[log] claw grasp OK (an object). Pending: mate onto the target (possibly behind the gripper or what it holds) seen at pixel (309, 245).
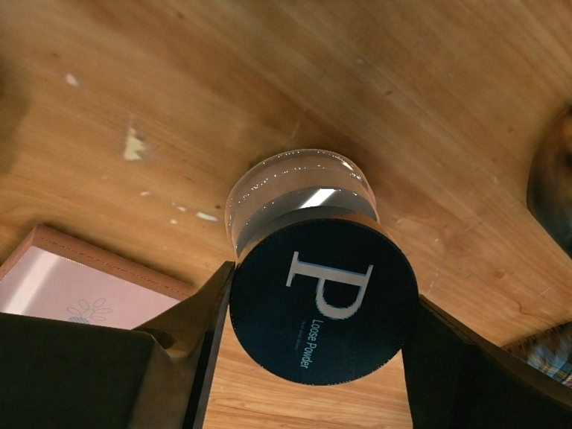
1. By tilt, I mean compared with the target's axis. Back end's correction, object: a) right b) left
a

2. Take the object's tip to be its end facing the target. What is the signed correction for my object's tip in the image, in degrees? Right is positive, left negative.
-3°

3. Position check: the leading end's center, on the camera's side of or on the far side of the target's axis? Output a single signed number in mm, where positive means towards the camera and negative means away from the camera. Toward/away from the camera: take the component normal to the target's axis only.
-5.2

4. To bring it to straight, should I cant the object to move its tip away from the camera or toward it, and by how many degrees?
Tip toward the camera, 27°

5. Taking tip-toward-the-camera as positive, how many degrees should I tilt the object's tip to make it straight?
27 degrees
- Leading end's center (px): (320, 288)
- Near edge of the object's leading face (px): (298, 208)
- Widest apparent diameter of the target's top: 149 px
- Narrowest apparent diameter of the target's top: 96 px
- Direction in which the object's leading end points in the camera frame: [-0.01, -0.32, 0.95]
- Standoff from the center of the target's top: 16.9 mm
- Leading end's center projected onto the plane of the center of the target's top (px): (309, 254)
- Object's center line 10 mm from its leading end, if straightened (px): (327, 311)
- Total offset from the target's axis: 5.3 mm
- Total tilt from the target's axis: 27°
